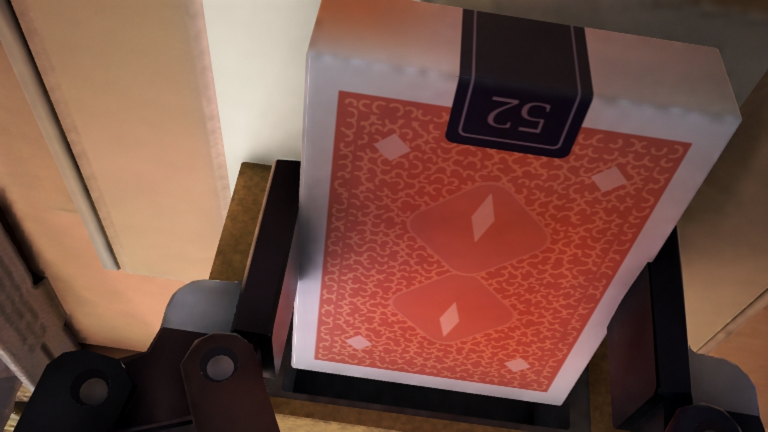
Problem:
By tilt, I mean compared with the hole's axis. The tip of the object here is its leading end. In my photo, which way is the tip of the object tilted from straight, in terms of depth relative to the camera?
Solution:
Toward the camera

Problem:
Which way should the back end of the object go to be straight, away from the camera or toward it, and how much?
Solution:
Toward the camera, 8 degrees.

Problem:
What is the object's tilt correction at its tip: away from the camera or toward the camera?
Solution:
The tip needs 8° away from the camera.

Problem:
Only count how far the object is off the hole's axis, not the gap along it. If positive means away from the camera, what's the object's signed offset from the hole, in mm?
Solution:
+2 mm

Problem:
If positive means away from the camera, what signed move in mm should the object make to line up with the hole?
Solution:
-2 mm

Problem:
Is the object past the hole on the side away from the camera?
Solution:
Yes

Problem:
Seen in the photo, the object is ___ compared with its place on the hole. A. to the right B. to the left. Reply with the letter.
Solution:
B
